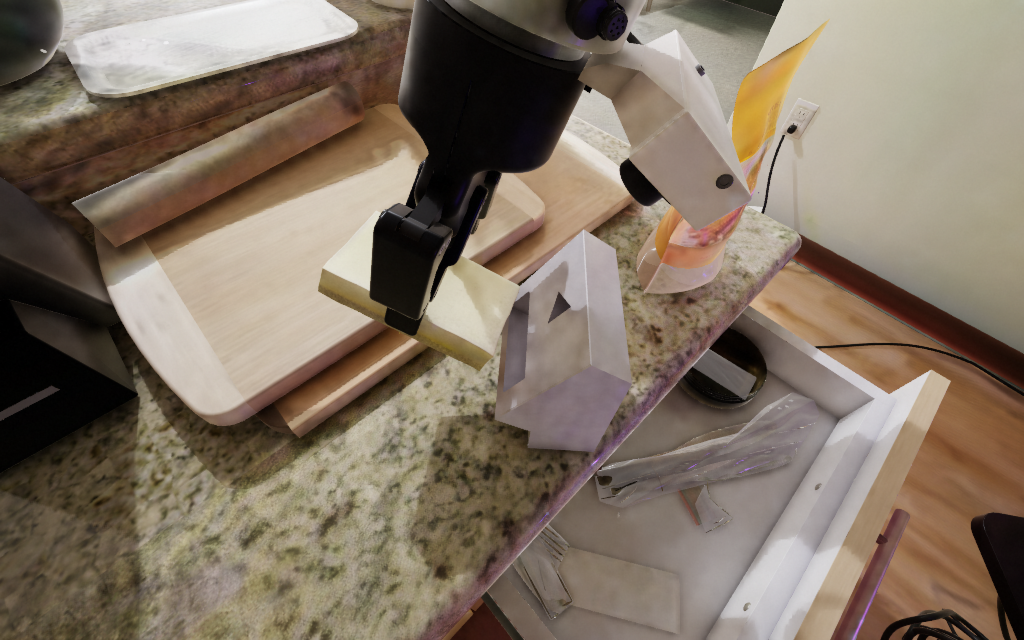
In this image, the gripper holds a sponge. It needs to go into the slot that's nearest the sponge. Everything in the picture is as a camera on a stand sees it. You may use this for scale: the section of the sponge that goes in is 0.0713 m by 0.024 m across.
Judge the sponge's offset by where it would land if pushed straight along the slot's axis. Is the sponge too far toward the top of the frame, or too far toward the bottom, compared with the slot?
Too far toward the top
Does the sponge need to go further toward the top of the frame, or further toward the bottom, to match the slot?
Further toward the bottom
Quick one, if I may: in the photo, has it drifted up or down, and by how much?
Up, 3 mm
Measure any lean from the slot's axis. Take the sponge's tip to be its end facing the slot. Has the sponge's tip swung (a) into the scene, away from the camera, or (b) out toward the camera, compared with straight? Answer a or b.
b
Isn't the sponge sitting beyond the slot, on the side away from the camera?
Yes
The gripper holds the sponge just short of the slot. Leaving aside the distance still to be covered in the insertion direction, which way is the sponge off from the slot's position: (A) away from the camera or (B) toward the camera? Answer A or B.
A
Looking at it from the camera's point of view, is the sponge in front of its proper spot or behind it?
behind
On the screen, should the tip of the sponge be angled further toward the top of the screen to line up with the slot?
Yes
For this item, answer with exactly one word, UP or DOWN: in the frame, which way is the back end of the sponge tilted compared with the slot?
UP
